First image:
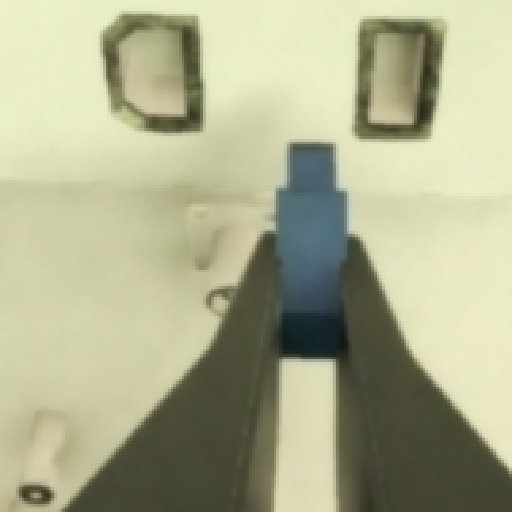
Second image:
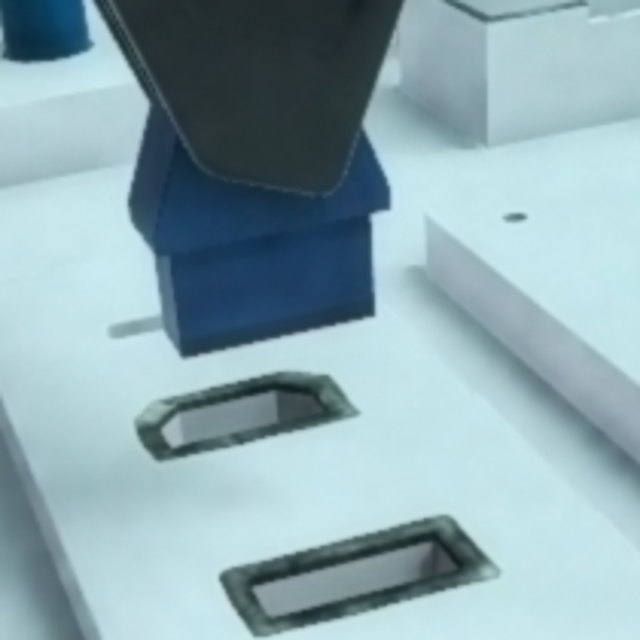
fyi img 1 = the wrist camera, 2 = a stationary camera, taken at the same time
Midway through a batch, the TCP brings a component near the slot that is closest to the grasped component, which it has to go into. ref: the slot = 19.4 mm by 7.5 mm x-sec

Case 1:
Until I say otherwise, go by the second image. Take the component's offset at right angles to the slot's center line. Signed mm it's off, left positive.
5.9 mm

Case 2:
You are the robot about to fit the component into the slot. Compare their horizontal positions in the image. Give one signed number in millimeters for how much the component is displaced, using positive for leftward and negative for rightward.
+5.9 mm

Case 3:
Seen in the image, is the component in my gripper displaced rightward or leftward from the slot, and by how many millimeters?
Leftward, 5.9 mm

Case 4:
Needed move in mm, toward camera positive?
11.2 mm
